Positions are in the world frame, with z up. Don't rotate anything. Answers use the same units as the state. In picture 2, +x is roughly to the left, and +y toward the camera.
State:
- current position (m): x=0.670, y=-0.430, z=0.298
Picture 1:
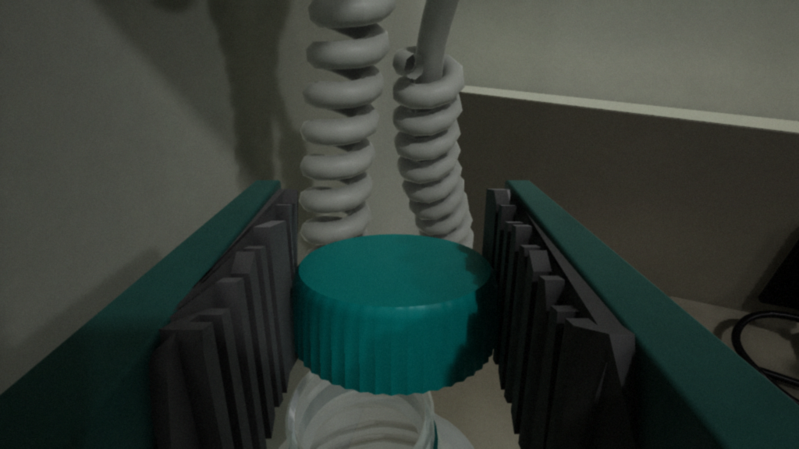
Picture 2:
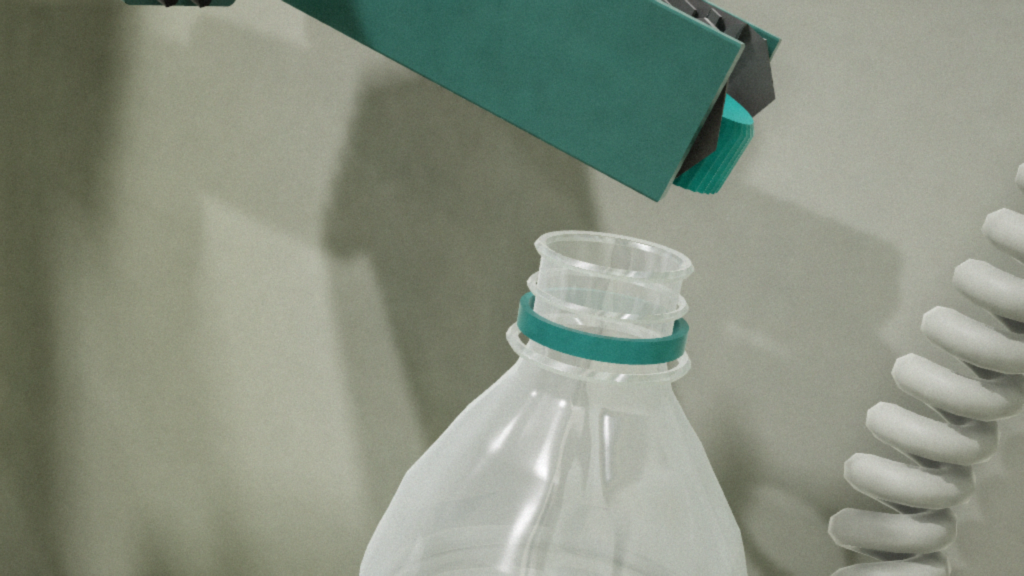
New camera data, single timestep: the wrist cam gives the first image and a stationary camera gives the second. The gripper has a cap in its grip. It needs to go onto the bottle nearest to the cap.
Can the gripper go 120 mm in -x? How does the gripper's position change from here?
x=-0.120, y=0.000, z=0.000
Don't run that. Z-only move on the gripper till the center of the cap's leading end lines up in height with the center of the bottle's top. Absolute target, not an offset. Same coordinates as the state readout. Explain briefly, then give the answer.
Now at x=0.670, y=-0.430, z=0.298
Move by x=0.000, y=0.000, z=-0.020
x: 0.670 + 0.000 = 0.670
y: -0.430 + 0.000 = -0.430
z: 0.298 - 0.020 = 0.278
Answer: x=0.670, y=-0.430, z=0.278
